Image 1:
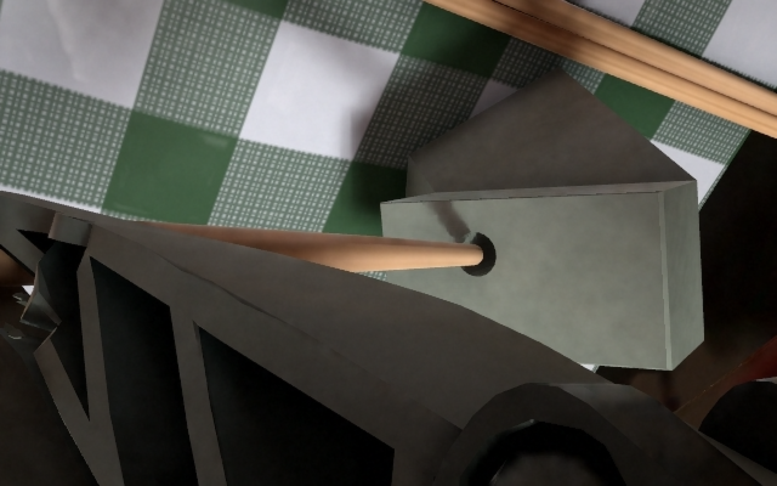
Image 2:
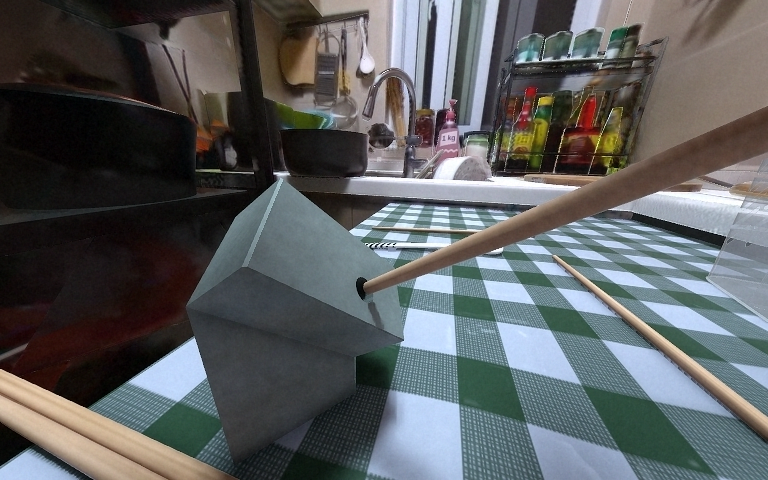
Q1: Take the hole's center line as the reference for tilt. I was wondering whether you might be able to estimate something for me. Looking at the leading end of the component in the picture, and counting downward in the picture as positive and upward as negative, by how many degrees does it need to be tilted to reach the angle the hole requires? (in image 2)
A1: +2°

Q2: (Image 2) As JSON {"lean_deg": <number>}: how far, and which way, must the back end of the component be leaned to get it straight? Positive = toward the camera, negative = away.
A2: {"lean_deg": -11}
